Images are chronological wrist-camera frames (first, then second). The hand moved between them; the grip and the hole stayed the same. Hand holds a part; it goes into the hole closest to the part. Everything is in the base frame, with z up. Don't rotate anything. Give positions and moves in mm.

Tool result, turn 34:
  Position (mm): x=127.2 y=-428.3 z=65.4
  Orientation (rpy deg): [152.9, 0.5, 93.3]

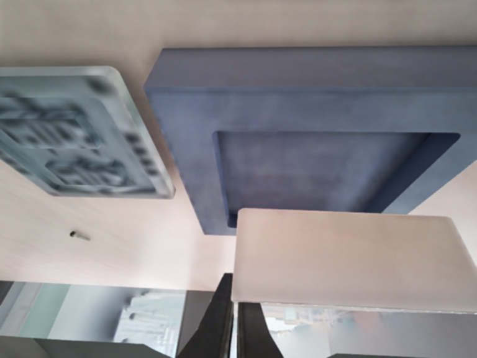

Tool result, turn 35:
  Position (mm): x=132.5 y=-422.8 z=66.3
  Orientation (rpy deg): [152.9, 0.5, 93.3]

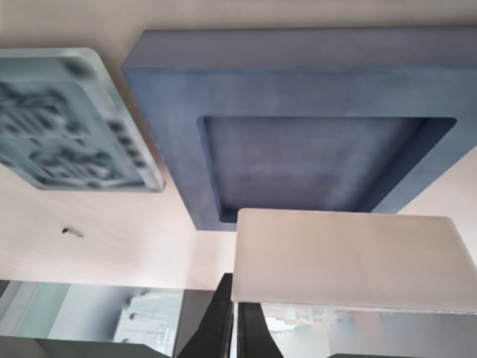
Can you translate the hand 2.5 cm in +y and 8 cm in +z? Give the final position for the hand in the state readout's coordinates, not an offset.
x=132.5 y=-397.8 z=146.3
